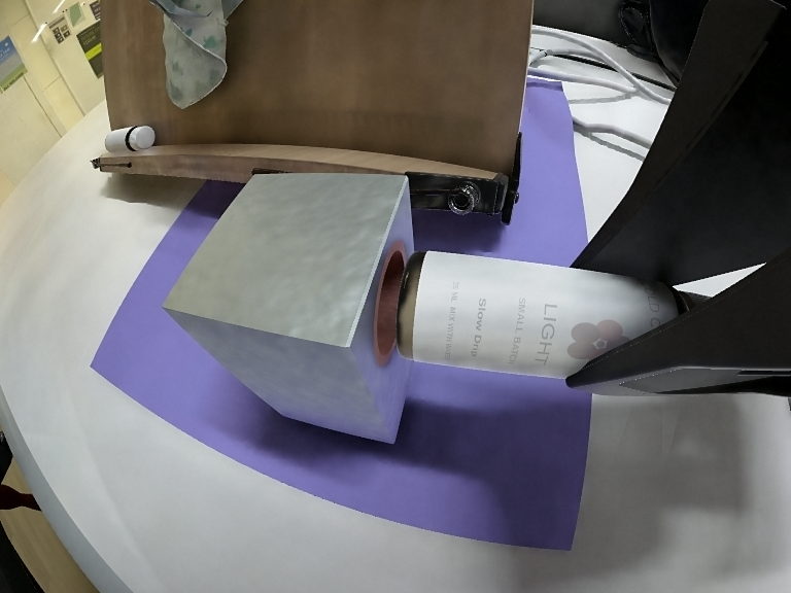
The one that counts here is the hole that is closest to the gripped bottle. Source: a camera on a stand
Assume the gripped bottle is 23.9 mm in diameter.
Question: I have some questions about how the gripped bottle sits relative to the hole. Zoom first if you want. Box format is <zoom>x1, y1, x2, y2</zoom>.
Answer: <zoom>260, 80, 680, 500</zoom>
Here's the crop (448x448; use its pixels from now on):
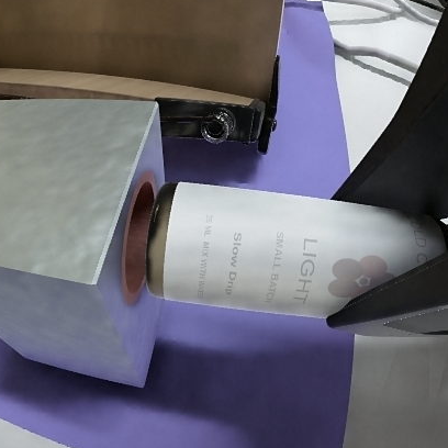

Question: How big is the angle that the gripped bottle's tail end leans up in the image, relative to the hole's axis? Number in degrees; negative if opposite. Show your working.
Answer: Leading end at (155, 238)
50 mm back along its center line: (387, 266)
If it were straight, that would be at (388, 270)
The difference has a component of 3.8 px up in the image
At about 4.79 px/mm, that's 3.8 / 4.79 = 0.8 mm
Its tail end leans asin(0.8 / 50) = 1° that way, so its leading end points down in the image
Final answer: 1

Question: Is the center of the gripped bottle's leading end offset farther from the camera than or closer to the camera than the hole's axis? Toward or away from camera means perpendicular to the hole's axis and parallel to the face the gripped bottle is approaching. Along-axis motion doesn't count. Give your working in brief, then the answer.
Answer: Leading end at (155, 238), hole at (141, 238)
Gap along the axis ≈ 4.0 mm
Pushed straight in, it lands at (136, 236)
Its miss has a component of 5.5 px closer to the camera
Scale that way ≈ 1.03 px/mm
Offset = 5.5 / 1.03 = 5.3 mm
Final answer: Closer

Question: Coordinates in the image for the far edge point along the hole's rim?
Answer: (152, 239)

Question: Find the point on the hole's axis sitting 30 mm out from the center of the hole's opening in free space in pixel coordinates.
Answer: (278, 256)

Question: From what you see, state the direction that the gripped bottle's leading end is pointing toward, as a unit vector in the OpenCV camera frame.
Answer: [-0.97, -0.12, 0.19]
